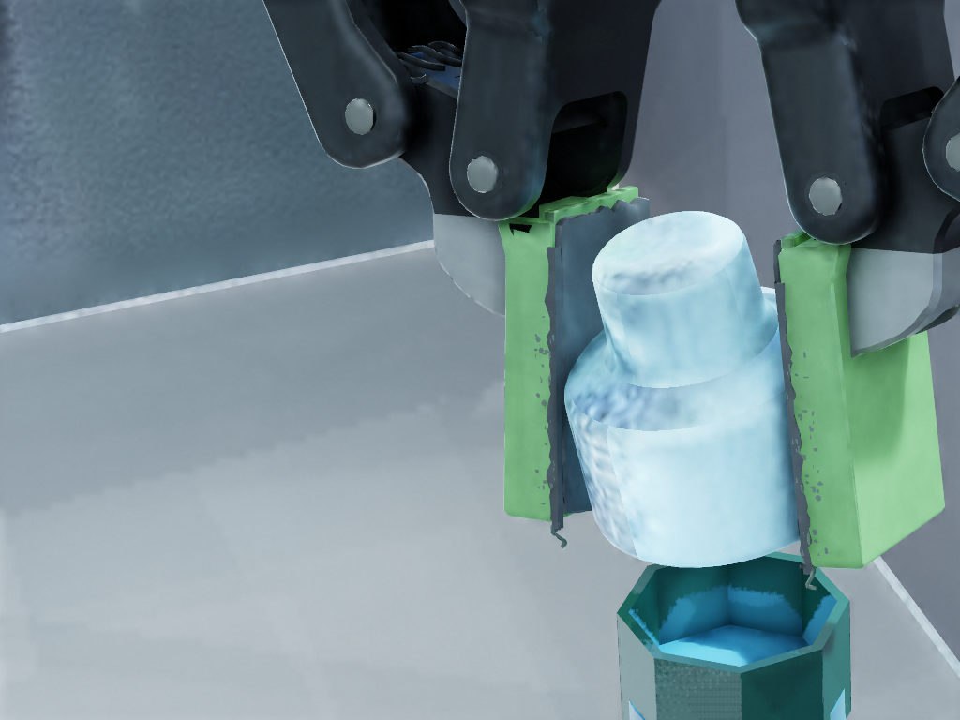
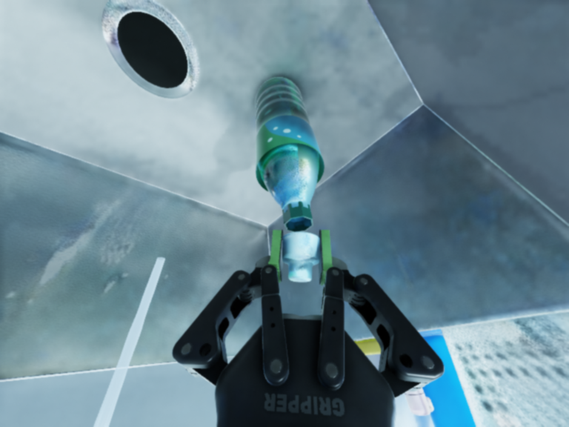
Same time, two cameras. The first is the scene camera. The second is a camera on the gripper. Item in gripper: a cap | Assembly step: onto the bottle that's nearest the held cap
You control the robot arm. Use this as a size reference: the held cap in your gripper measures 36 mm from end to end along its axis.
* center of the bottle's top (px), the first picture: (732, 606)
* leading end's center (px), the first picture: (732, 490)
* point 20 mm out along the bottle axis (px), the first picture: (728, 472)
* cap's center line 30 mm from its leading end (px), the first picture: (677, 288)
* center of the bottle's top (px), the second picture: (298, 224)
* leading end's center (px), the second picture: (300, 239)
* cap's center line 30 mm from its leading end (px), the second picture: (300, 272)
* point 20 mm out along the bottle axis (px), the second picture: (301, 243)
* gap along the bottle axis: 16 mm
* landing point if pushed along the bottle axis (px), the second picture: (298, 224)
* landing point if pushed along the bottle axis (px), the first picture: (735, 599)
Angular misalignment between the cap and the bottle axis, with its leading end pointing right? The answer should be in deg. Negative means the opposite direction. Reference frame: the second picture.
10
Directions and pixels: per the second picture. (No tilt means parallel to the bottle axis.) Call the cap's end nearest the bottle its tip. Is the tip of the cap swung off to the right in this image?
Yes.
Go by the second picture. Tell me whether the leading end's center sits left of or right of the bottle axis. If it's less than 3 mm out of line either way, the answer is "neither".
neither
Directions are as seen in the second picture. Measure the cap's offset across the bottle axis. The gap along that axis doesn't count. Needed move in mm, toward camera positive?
-2 mm
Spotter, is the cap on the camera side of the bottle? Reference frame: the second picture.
Yes
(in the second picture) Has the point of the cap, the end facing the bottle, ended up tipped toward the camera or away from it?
Toward the camera
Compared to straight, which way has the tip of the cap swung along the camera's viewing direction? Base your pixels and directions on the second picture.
Toward the camera
